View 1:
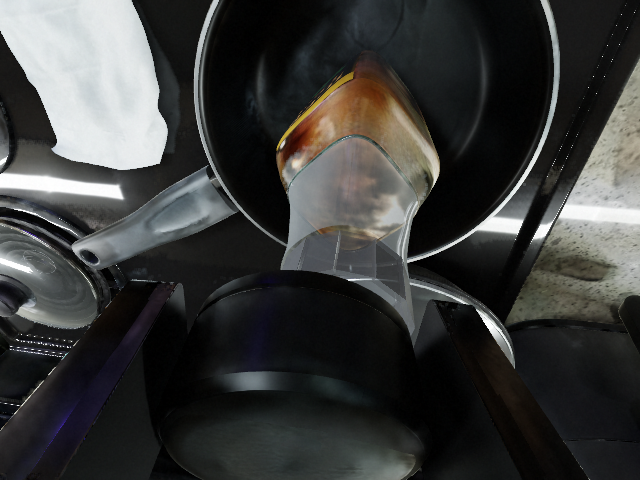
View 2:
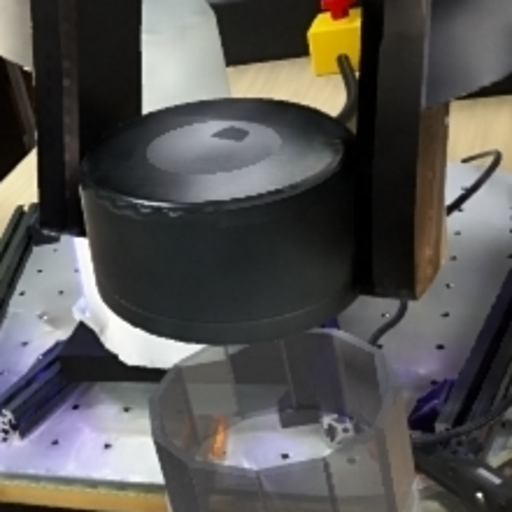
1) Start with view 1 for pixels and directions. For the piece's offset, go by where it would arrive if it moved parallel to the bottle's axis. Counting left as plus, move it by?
-6.5 mm
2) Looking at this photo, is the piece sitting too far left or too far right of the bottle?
It's sitting too far left.
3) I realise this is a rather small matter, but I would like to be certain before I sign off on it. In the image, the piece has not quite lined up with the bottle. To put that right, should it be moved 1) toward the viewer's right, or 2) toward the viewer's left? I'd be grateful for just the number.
1
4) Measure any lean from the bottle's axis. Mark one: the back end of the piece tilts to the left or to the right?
right
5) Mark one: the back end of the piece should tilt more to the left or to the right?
left
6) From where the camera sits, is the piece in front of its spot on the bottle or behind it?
in front
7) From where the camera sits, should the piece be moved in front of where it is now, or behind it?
behind
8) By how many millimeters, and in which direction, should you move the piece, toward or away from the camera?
9.8 mm away from the camera
